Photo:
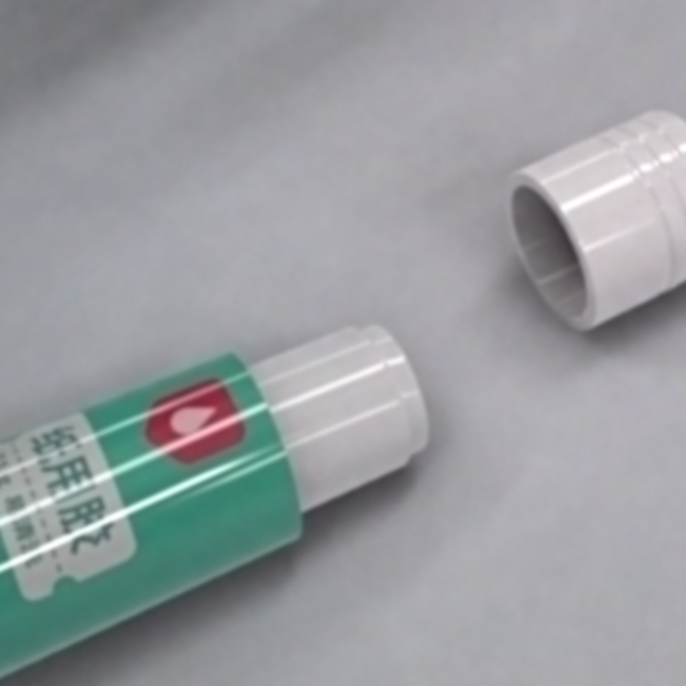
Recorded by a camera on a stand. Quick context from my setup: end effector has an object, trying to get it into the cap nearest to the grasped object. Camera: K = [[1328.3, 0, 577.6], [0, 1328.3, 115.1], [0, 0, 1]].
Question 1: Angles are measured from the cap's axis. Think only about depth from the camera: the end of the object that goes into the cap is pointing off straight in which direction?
Away from the camera
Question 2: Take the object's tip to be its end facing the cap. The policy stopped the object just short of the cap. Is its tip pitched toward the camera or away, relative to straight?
Its tip is pitched away from the camera.
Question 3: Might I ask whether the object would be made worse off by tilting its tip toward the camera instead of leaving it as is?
No
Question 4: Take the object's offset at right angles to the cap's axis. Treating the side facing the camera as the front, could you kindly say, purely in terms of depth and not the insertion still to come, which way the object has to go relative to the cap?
Toward the back
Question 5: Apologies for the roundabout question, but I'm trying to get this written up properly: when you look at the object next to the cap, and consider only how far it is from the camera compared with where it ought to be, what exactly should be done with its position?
Move it farther from the camera
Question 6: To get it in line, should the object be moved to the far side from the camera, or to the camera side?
To the far side from the camera, 4.4 mm.
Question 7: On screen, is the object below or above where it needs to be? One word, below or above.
below
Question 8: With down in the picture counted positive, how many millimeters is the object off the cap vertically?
7.7 mm
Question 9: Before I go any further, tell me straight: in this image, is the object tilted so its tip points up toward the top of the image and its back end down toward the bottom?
No
